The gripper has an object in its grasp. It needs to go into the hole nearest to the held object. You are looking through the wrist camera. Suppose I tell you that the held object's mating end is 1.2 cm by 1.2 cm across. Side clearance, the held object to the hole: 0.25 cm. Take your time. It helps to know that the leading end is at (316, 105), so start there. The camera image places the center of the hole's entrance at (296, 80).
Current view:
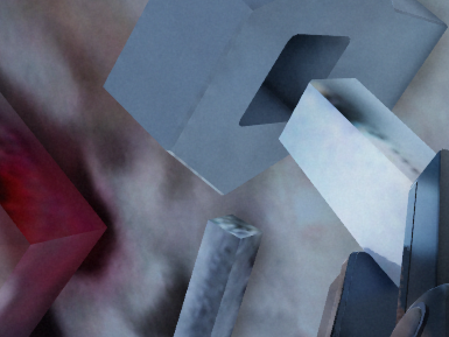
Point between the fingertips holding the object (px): (447, 259)
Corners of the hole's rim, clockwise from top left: (292, 33), (353, 36), (300, 120), (235, 127)
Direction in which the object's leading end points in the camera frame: [-0.64, -0.67, 0.37]
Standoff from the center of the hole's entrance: 6.7 mm
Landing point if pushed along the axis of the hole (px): (286, 78)
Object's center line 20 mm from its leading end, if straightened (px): (413, 194)

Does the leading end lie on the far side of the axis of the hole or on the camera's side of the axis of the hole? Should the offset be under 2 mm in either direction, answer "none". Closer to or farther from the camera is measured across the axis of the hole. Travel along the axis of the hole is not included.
Camera's side

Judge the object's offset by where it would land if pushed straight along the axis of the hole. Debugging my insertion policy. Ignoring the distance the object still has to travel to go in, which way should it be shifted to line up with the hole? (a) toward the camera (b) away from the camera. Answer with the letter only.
b

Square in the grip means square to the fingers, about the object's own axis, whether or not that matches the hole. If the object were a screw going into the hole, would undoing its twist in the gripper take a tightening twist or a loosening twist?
It would take a tightening twist of 5 degrees.

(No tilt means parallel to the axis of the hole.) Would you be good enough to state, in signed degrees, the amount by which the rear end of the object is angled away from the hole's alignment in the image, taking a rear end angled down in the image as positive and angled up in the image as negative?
+5°

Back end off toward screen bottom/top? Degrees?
Toward screen bottom, 5°

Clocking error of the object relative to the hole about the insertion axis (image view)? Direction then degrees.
CCW 4 deg

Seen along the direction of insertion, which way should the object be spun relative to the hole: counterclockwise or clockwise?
It should be spun clockwise.

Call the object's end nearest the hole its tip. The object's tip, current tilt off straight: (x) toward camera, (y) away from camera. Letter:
y

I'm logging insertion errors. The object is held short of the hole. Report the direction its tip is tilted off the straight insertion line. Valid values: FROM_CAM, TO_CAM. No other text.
FROM_CAM
